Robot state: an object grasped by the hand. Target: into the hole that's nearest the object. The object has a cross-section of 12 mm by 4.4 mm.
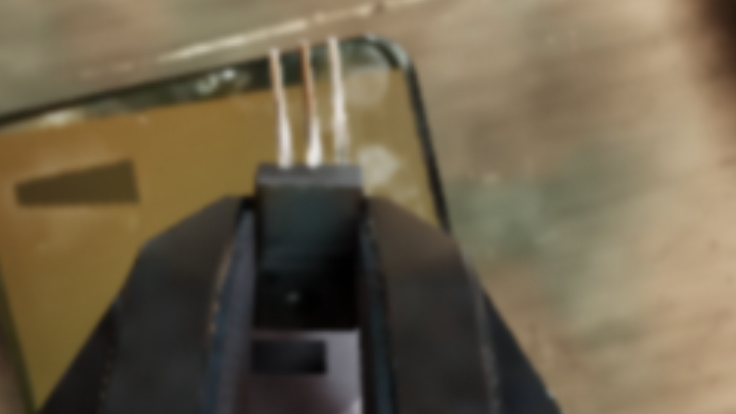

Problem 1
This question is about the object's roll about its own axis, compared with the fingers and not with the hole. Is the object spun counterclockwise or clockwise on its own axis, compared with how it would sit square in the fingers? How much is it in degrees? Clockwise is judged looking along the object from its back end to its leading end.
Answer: 1 degree clockwise
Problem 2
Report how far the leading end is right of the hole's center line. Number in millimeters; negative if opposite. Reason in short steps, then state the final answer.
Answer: Leading end at (301, 318), hole at (267, 356)
Gap along the axis ≈ 5.1 mm
Pushed straight in, it lands at (300, 355)
Its miss has a component of 33.4 px right
Scale that way ≈ 9.37 px/mm
Offset = 33.4 / 9.37 = 3.6 mm
Answer: 3.6
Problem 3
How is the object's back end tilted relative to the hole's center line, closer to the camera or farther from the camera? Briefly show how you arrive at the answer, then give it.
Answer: If it were straight, the object would be seen about 48° from end-on
It's seen about 55° from end-on
Its back end leans 55 - 48 = 7° farther from the camera, so its leading end points closer to the camera
Answer: Farther
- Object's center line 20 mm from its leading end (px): (302, 148)
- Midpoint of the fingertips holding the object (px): (305, 212)
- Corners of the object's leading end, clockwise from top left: (247, 304), (357, 307), (357, 332), (244, 329)
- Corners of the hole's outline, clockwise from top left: (209, 338), (326, 340), (327, 374), (206, 372)
